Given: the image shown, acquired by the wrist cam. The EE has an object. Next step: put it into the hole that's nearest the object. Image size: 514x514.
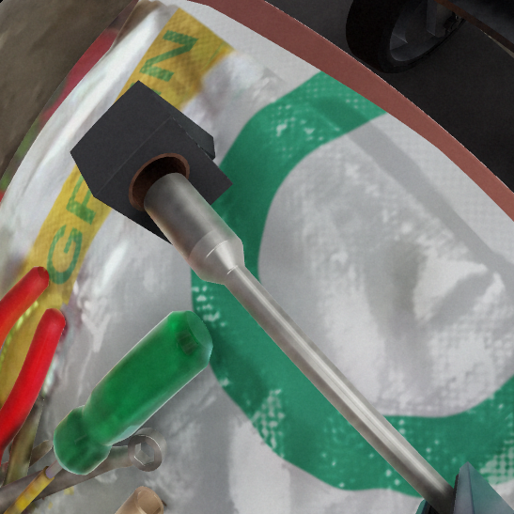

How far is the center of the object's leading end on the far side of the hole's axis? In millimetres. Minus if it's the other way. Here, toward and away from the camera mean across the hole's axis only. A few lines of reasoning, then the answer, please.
Leading end at x=164, y=192, hole at x=159, y=183
Gap along the axis ≈ 2.9 mm
Pushed straight in, it lands at x=161, y=188
Its miss has a component of 5.4 px farther from the camera
Scale that way ≈ 2.0 px/mm
Offset = 5.4 / 2.0 = 2.7 mm
Final answer: +2.7
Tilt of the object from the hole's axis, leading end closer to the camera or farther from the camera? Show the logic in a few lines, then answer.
Leading end at x=164, y=192
50 mm back along its center line: x=246, y=290
If it were straight, that would be at x=238, y=286
The difference has a component of 9.0 px farther from the camera
At about 1.67 px/mm, that's 9.0 / 1.67 = 5.4 mm
Its tail end leans asin(5.4 / 50) = 6° that way, so its leading end points closer to the camera
Final answer: closer
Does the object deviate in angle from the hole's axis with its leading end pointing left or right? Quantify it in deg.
left, 1°
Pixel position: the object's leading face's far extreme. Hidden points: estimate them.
x=173, y=204
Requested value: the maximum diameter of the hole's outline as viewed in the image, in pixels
63 px
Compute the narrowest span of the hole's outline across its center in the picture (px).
41 px
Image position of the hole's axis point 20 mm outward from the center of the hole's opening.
x=184, y=215
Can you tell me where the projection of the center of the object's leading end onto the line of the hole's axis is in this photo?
x=162, y=187
